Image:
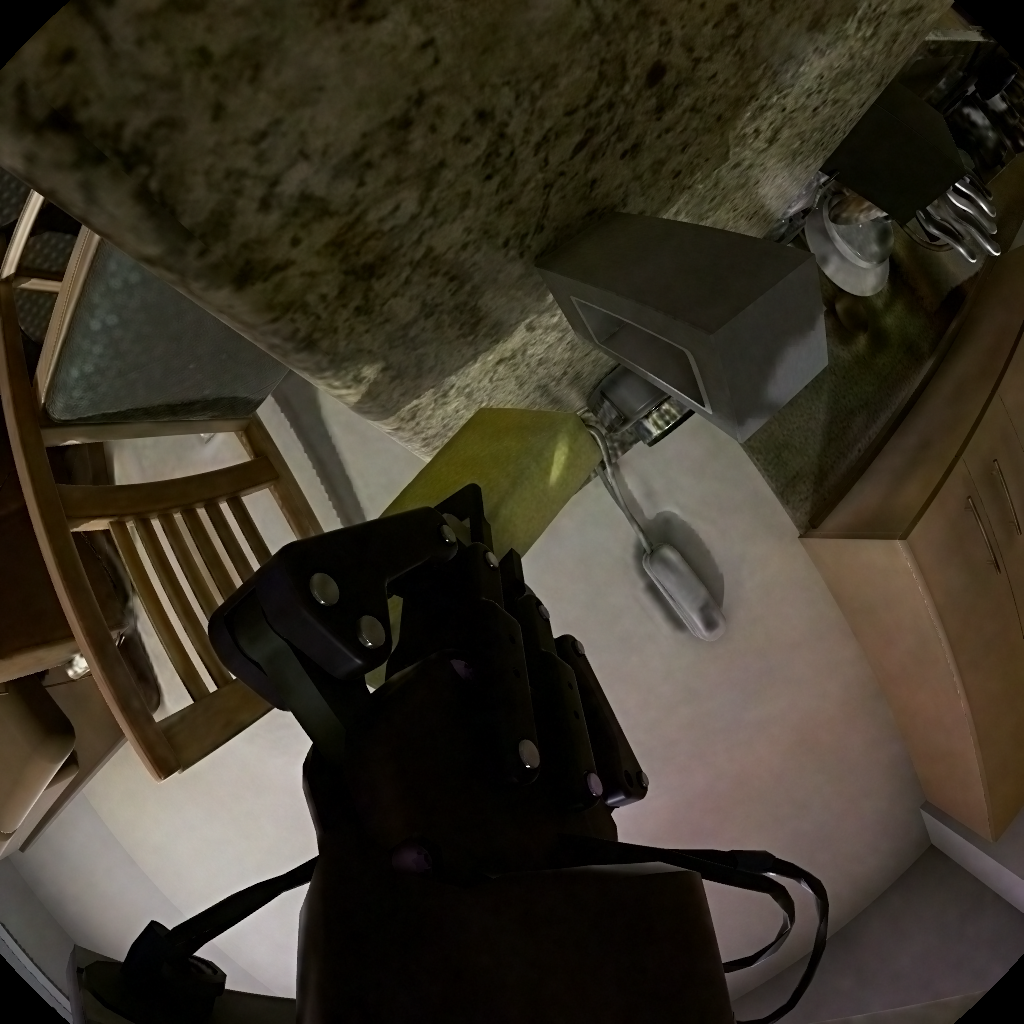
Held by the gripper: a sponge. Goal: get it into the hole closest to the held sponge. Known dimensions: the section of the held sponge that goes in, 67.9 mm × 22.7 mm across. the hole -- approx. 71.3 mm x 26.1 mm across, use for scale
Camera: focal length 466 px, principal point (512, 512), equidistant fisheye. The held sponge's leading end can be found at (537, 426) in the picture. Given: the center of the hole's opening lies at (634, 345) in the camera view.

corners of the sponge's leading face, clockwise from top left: (481, 404), (578, 409), (606, 454), (507, 438)
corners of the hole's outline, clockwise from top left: (573, 297), (686, 351), (706, 409), (598, 343)
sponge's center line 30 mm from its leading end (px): (490, 478)
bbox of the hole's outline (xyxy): [573, 297, 706, 409]
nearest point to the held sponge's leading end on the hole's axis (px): (538, 420)
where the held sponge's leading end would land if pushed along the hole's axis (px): (621, 359)
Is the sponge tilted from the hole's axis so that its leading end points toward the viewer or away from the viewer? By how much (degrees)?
away, 21°
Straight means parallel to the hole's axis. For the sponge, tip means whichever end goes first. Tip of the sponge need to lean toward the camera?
Yes
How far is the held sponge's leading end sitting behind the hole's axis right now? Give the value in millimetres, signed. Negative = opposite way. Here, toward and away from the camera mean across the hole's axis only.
+23.8
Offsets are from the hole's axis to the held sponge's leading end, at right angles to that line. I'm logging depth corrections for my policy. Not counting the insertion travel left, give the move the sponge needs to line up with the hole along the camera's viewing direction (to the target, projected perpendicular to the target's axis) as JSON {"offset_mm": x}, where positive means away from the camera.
{"offset_mm": -23.8}
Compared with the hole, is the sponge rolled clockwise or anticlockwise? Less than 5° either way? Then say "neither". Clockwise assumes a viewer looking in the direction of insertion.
anticlockwise
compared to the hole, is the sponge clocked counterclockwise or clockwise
counterclockwise
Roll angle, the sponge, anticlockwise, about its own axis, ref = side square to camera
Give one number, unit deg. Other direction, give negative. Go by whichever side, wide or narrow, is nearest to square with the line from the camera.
-29
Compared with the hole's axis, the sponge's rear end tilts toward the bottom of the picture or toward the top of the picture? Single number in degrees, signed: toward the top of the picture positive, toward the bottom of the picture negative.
-8
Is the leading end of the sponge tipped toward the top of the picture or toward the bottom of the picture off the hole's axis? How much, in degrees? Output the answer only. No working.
up, 8°
